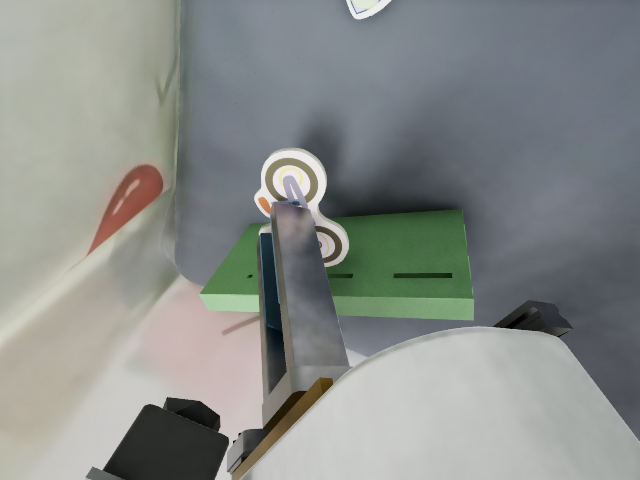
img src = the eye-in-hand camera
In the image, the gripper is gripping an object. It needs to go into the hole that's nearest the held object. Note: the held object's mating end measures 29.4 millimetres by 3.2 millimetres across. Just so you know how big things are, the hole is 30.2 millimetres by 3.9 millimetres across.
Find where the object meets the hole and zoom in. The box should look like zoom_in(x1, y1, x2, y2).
zoom_in(220, 120, 460, 360)
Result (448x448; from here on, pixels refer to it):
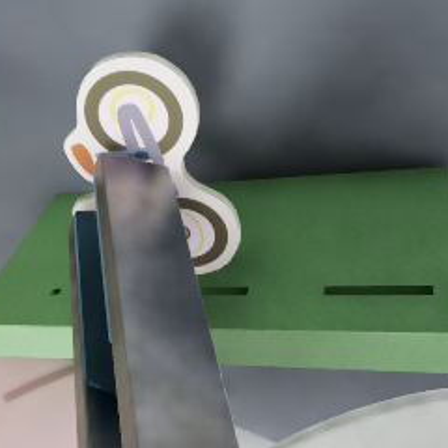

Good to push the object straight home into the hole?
No. Roll the object 6° clockwise, as seen from its back end. Move the object 1.6 mm left and 3.1 mm away from the camera. Then guide it straight in.
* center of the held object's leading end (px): (200, 271)
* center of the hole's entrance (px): (201, 291)
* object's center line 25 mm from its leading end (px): (178, 204)
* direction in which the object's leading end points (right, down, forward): [0.26, 0.79, 0.56]

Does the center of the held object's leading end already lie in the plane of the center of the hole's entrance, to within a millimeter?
no
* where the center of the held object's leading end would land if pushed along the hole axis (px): (208, 295)
